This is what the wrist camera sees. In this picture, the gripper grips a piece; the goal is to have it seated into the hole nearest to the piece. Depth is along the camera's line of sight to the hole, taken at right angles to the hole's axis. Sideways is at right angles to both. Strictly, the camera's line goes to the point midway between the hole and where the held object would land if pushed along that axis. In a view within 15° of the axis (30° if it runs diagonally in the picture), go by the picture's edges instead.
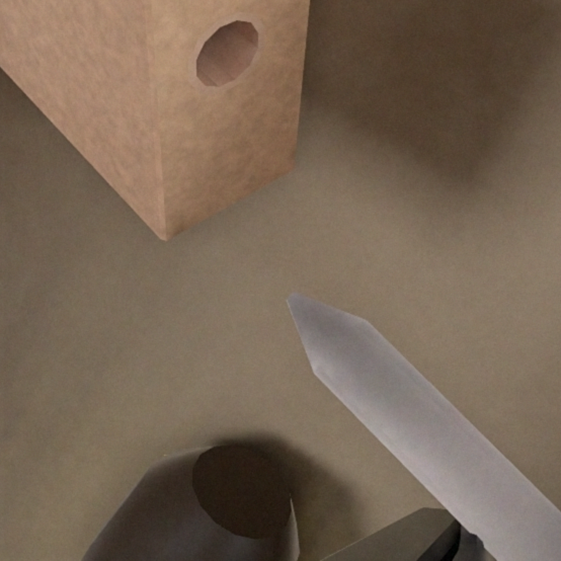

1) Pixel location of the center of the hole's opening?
(227, 54)
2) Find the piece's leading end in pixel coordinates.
(290, 296)
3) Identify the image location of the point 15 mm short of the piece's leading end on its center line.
(477, 483)
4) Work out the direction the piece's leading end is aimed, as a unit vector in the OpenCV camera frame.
[-0.72, -0.67, 0.21]
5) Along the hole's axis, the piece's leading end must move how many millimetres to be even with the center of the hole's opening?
14.2 mm
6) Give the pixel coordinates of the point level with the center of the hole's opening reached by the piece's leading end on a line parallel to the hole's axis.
(153, 157)
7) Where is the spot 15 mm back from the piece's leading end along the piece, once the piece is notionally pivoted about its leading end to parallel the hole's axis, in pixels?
(475, 483)
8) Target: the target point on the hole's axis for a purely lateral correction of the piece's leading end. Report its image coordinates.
(376, 183)
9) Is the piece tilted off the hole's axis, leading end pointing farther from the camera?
No
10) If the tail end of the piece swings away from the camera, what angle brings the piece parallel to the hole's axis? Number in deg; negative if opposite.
-13.7
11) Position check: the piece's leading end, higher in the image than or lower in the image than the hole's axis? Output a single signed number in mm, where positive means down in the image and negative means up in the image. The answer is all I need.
8.2
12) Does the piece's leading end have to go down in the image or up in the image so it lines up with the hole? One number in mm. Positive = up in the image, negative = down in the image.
8.2
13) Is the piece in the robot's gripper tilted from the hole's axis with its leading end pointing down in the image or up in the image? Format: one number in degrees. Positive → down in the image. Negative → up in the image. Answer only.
-0.9
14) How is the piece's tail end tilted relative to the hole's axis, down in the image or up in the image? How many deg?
0.9° down
